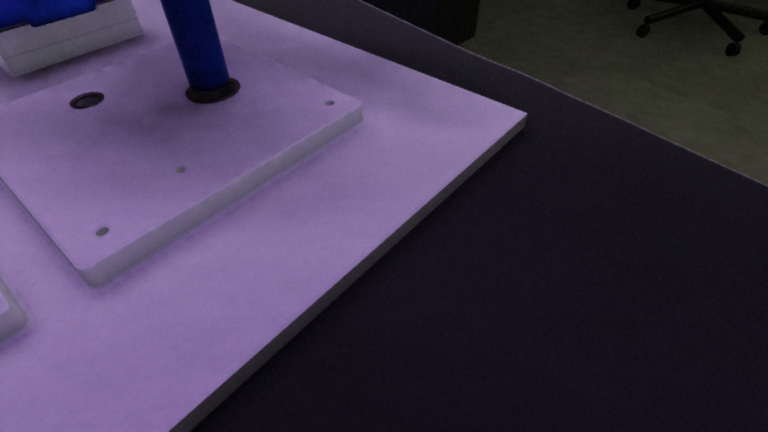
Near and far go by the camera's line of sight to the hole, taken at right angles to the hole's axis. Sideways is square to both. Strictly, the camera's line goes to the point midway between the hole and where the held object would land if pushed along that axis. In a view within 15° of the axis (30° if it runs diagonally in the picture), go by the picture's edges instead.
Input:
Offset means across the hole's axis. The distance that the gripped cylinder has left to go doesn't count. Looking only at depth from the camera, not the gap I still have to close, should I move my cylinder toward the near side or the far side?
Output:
Toward the near side.
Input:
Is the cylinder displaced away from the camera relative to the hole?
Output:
Yes
